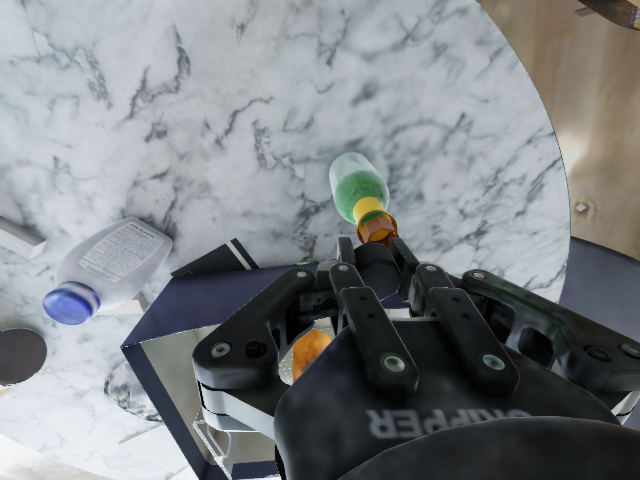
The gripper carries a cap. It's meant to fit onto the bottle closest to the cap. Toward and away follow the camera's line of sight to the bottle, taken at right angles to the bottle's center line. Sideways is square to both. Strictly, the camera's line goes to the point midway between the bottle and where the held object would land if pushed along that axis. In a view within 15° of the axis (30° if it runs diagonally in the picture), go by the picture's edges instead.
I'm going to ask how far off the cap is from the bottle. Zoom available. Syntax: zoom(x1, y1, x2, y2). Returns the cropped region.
zoom(300, 210, 420, 330)
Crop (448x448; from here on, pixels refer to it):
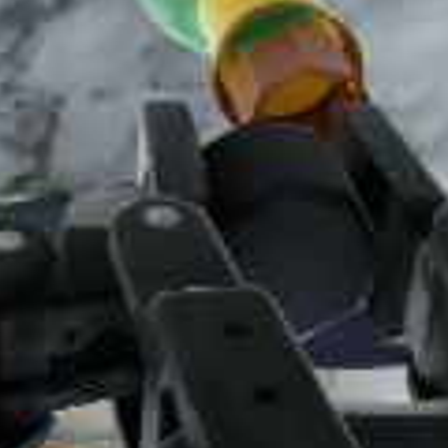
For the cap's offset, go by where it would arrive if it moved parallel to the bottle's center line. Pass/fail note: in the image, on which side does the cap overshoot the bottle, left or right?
Left
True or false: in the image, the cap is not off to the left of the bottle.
False
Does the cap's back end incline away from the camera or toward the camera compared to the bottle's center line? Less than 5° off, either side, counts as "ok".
ok
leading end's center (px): (260, 190)
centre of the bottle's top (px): (311, 126)
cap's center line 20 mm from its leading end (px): (286, 264)
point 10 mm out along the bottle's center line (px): (326, 157)
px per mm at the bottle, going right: 6.2
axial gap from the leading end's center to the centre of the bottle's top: 12.2 mm
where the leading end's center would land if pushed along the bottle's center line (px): (247, 151)
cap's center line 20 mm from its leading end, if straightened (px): (286, 265)
